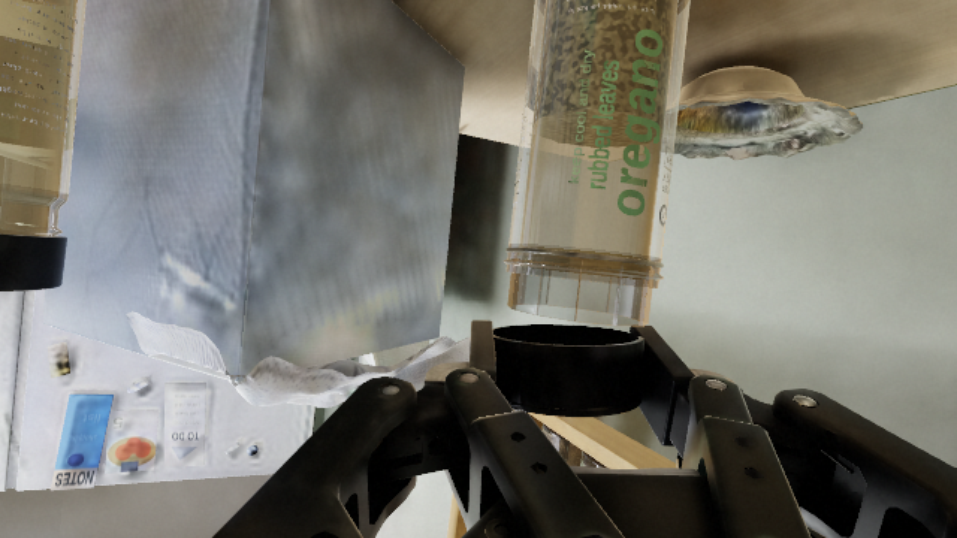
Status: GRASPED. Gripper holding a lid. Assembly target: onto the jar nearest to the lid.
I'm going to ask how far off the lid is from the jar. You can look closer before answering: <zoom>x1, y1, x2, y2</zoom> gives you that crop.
<zoom>400, 170, 680, 450</zoom>
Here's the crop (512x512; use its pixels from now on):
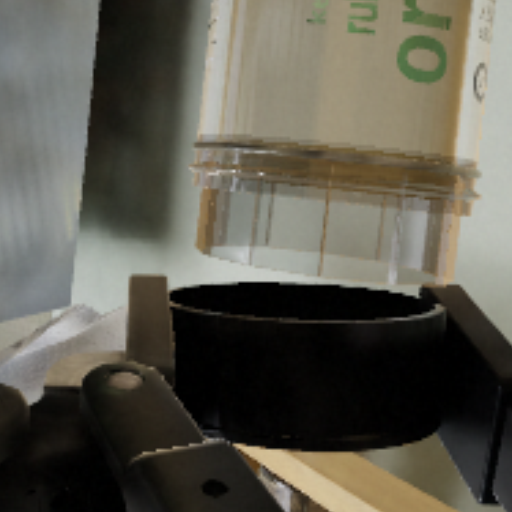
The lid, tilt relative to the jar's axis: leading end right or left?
Left
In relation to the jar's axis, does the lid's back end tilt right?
Yes
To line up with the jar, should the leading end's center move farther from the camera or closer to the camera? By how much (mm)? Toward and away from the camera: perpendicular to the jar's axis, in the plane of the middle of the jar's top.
Unclear from this view: somewhere between 12.0 mm closer and 10.0 mm farther. A closer look or another angle would help.
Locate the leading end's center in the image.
[297, 298]
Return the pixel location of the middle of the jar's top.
[320, 264]
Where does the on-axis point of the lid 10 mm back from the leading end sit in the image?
[296, 355]
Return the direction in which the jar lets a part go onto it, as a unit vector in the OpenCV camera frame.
[0.11, -0.99, -0.02]
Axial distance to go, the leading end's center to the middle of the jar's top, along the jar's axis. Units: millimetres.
7.0 mm
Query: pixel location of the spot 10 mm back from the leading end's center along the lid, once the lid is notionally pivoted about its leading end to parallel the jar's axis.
[290, 354]
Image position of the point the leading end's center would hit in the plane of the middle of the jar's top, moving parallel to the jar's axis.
[301, 259]
